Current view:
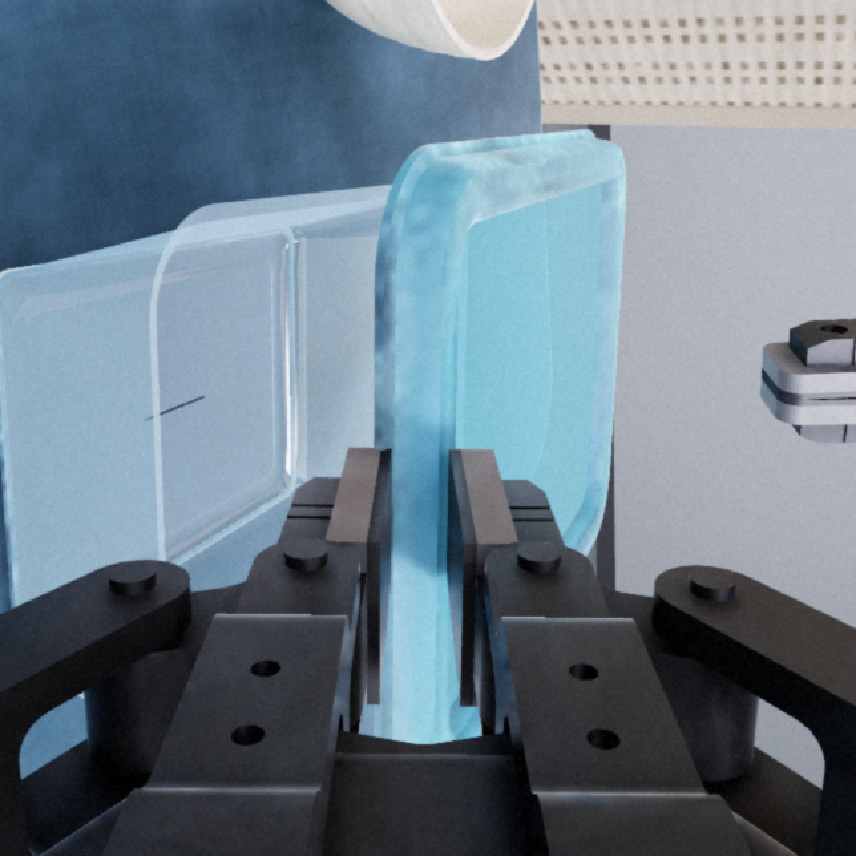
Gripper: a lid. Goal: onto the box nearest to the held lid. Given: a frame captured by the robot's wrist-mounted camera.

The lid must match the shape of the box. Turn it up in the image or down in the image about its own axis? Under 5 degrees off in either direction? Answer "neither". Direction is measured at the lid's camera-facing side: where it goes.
neither
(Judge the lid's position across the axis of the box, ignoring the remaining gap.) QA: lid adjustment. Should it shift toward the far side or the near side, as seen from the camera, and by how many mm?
Near side, 4 mm
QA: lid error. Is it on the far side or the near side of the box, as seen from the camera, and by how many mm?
Far side, 4 mm
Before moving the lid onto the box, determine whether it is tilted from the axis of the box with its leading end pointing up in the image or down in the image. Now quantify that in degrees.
0 degrees
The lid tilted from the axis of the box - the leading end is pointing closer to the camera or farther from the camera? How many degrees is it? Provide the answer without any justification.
1 degree closer
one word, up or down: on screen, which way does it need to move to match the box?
down
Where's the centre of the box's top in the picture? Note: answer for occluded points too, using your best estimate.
[352, 433]
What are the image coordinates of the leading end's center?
[513, 402]
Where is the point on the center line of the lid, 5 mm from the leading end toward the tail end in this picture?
[535, 405]
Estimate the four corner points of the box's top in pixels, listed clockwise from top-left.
[139, 208], [469, 174], [459, 548], [165, 844]
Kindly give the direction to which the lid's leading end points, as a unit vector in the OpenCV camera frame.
[-0.93, -0.10, 0.37]
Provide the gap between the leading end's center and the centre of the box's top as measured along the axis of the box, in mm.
36
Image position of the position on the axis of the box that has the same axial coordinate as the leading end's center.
[500, 456]
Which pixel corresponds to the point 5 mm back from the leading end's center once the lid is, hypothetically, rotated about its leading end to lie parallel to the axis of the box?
[535, 405]
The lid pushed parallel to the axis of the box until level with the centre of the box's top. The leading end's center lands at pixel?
[366, 384]
